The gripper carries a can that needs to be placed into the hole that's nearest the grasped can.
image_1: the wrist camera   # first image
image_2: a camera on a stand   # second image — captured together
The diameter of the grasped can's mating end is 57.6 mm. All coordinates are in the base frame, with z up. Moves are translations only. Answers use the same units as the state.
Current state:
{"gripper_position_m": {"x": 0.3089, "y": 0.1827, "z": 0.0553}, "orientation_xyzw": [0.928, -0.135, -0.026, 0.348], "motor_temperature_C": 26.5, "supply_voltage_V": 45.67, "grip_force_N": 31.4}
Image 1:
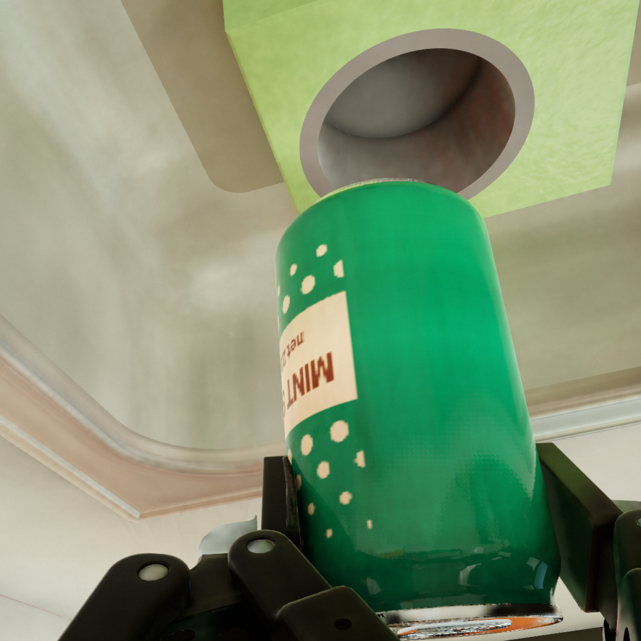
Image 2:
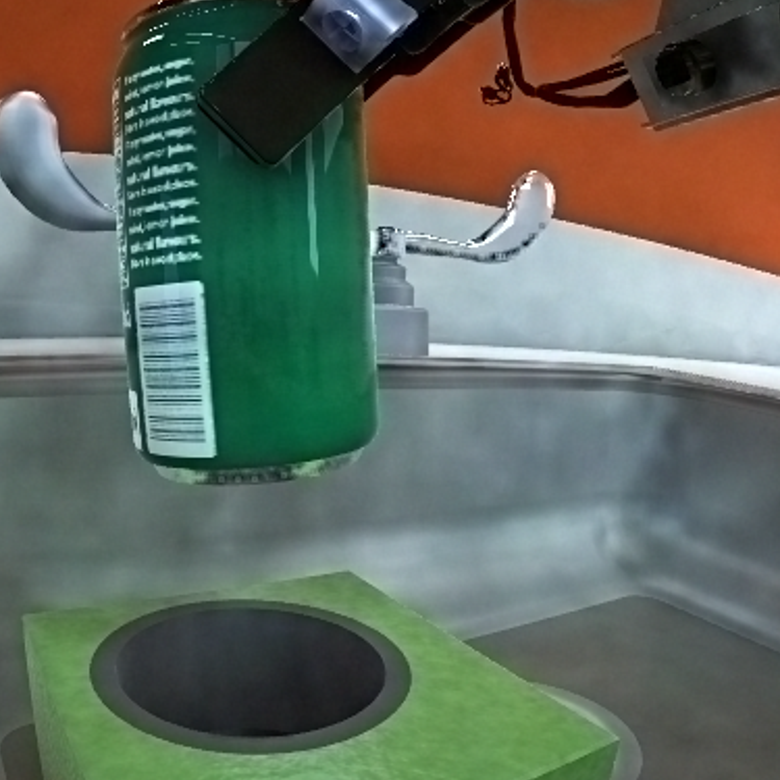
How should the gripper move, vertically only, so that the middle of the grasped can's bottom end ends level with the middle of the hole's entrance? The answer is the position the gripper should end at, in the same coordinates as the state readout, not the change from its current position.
{"x": 0.3089, "y": 0.1827, "z": 0.0128}
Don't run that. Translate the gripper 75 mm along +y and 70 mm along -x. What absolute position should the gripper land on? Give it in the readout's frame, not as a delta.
{"x": 0.2389, "y": 0.2577, "z": 0.0553}
